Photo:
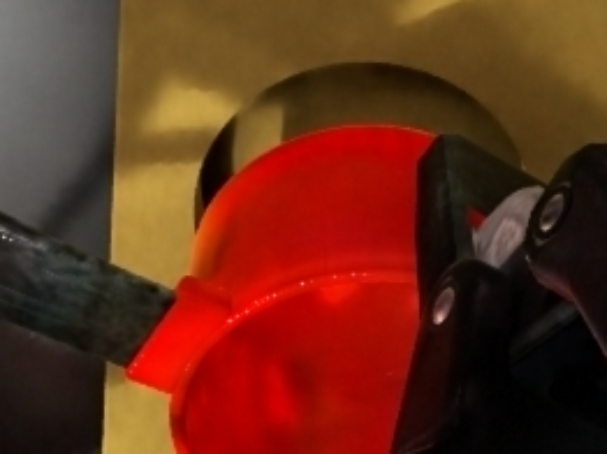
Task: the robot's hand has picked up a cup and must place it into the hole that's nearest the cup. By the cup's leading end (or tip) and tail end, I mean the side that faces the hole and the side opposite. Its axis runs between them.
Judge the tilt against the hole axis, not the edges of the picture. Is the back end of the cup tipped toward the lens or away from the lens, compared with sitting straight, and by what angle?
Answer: Away from the lens, 10°
